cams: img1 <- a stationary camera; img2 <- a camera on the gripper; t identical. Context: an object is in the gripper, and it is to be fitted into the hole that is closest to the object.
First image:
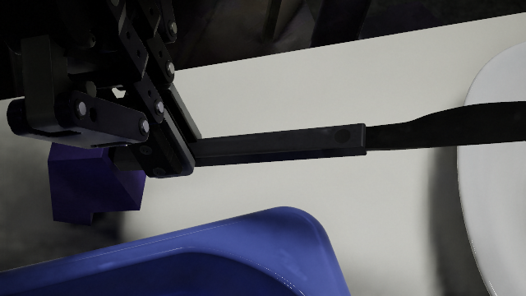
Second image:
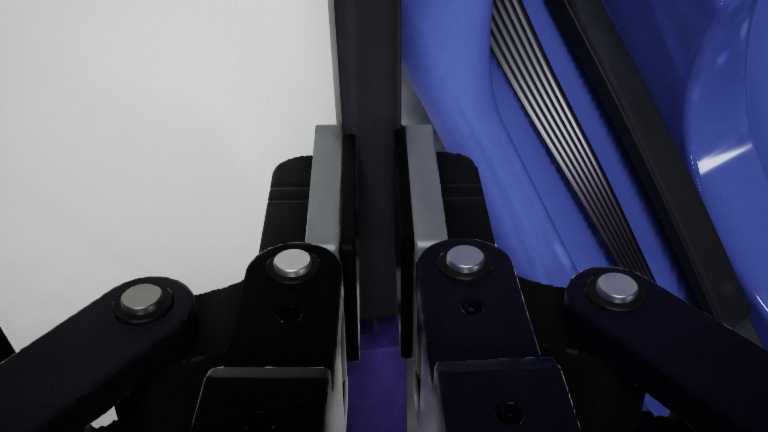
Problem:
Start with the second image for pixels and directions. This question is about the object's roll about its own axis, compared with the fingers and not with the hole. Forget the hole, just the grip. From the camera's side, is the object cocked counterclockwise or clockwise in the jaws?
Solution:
counterclockwise
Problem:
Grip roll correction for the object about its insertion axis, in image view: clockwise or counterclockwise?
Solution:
clockwise
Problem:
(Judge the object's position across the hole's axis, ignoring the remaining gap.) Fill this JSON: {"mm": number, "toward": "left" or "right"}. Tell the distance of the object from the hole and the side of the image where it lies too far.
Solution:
{"mm": 5.1, "toward": "right"}
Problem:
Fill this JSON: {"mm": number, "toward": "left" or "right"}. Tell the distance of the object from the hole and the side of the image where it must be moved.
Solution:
{"mm": 5.1, "toward": "left"}
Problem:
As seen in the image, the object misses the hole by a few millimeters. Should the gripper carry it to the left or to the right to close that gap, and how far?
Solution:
To the left, 5.1 mm
